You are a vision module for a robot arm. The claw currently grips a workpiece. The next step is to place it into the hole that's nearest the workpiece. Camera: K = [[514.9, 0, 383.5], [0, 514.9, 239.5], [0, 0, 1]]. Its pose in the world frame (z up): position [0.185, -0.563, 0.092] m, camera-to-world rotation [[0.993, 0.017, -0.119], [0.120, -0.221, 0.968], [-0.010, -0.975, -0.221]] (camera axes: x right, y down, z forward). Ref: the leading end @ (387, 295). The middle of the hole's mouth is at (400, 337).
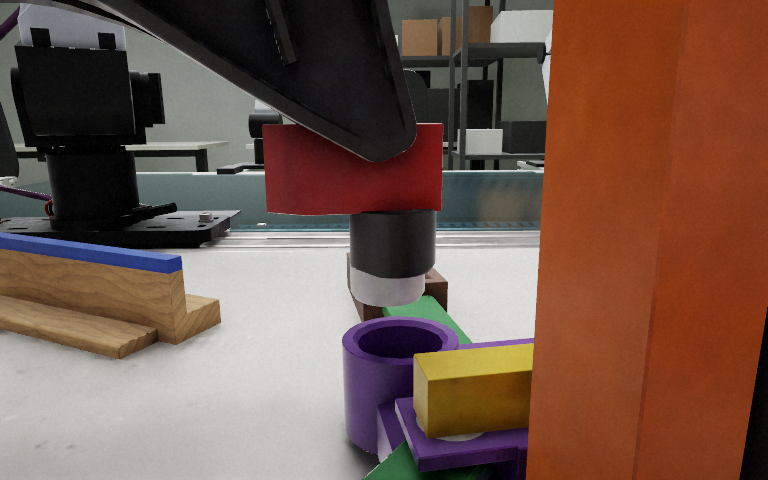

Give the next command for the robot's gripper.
Shift the workpiece 3.6 mm right. Then guide it straight in.
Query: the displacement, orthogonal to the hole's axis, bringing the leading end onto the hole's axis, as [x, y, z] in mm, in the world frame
[3.5, 0.9, 0.0]
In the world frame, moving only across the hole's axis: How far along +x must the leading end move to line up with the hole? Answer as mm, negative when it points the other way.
3.5
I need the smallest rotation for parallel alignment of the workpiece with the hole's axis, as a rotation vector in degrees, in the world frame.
[0, 0, 0]
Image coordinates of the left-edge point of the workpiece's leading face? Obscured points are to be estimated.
(351, 295)
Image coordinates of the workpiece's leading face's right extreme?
(423, 295)
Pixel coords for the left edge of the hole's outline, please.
(354, 337)
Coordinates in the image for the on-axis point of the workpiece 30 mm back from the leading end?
(387, 191)
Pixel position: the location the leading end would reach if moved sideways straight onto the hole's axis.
(400, 295)
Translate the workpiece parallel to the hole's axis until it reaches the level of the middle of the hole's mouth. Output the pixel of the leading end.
(388, 338)
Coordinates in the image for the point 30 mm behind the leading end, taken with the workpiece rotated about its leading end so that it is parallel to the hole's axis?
(386, 191)
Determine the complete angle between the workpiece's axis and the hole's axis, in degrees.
0 degrees
